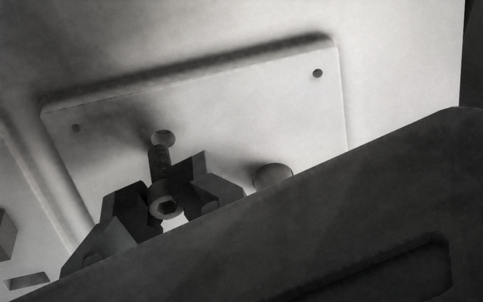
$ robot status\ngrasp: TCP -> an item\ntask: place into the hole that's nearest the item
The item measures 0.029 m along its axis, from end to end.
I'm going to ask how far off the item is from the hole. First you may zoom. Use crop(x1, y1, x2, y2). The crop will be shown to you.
crop(110, 120, 210, 220)
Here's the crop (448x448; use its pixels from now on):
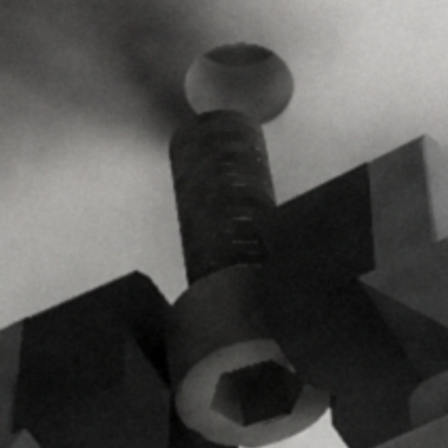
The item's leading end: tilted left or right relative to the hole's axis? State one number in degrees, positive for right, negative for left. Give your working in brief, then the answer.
Leading end at [216, 143]
20 mm back along its center line: [244, 315]
If it were straight, that would be at [217, 300]
The difference has a component of 26.3 px right
At about 12.76 px/mm, that's 26.3 / 12.76 = 2.1 mm
Its tail end leans asin(2.1 / 20) = 6° that way, so its leading end points left
=> -6
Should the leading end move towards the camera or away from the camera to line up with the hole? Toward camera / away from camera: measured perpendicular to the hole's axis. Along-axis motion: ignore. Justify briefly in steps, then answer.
Leading end at [216, 143], hole at [239, 87]
Gap along the axis ≈ 2.8 mm
Pushed straight in, it lands at [216, 122]
Its miss has a component of 35.3 px away from the camera
Scale that way ≈ 9.31 px/mm
Offset = 35.3 / 9.31 = 3.8 mm
=> towards
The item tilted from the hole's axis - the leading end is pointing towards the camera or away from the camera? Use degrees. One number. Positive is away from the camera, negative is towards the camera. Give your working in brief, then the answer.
Leading end at [216, 143]
20 mm back along its center line: [244, 315]
If it were straight, that would be at [217, 300]
The difference has a component of 16.6 px away from the camera
At about 9.43 px/mm, that's 16.6 / 9.43 = 1.8 mm
Its tail end leans asin(1.8 / 20) = 5° that way, so its leading end points towards the camera
=> -5
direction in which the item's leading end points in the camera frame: [-0.21, -0.68, 0.70]
